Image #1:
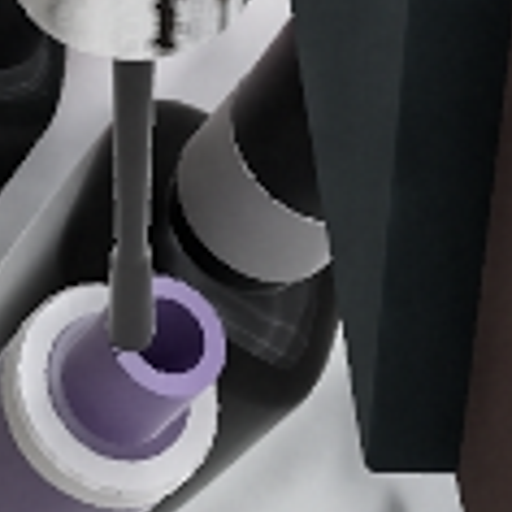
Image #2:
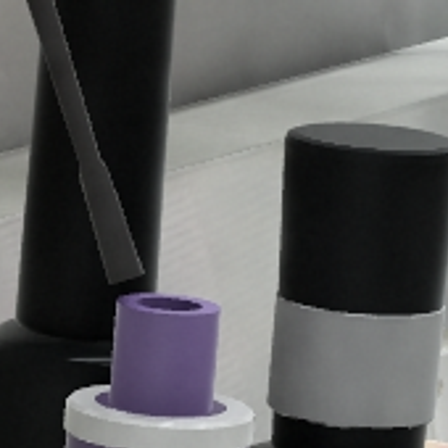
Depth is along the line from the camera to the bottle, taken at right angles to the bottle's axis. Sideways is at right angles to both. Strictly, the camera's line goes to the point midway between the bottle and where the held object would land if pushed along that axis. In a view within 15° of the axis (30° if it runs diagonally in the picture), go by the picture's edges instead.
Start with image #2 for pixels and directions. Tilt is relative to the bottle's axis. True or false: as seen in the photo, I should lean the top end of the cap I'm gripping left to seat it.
False

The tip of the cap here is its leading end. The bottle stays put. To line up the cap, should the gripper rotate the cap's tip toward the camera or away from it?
Rotate the tip 8° away from the camera.

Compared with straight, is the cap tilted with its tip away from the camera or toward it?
It's tilted with its tip toward the camera.

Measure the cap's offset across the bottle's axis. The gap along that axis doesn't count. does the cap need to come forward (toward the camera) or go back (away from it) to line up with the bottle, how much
back, 1 mm

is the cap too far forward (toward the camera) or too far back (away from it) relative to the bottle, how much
too far forward, 1 mm

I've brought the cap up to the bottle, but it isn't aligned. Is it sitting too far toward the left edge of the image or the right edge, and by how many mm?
The left edge, 5 mm

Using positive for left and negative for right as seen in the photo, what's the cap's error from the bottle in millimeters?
+5 mm
